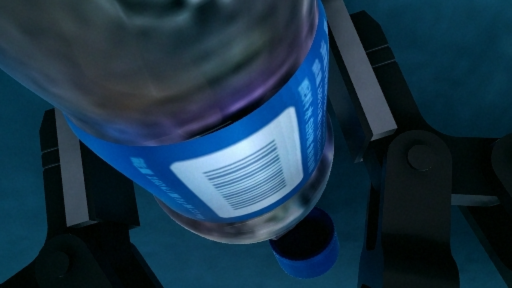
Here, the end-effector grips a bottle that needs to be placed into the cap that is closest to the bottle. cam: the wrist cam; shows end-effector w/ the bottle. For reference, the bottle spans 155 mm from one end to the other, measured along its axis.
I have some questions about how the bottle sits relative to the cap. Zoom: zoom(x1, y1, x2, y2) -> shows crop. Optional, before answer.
zoom(160, 8, 440, 288)
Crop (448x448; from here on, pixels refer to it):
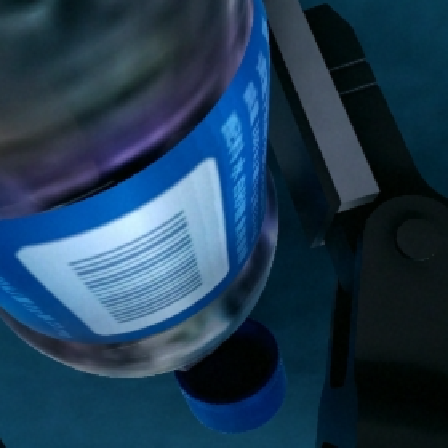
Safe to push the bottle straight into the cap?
Not yet. Tilt the bottle's tail end 19 degrees further from the camera, pivoting on its leading end. Move the bottle 9.4 mm to the right and 2.8 mm nearer to the camera. Then guide it straight in.
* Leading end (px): x=176, y=325
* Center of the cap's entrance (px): x=225, y=357
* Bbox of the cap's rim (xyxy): [179, 319, 272, 398]
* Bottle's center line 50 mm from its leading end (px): x=135, y=240
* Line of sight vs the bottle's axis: 22 degrees
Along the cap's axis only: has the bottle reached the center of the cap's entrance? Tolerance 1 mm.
No
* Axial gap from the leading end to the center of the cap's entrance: 16.8 mm
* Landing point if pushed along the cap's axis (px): x=192, y=361
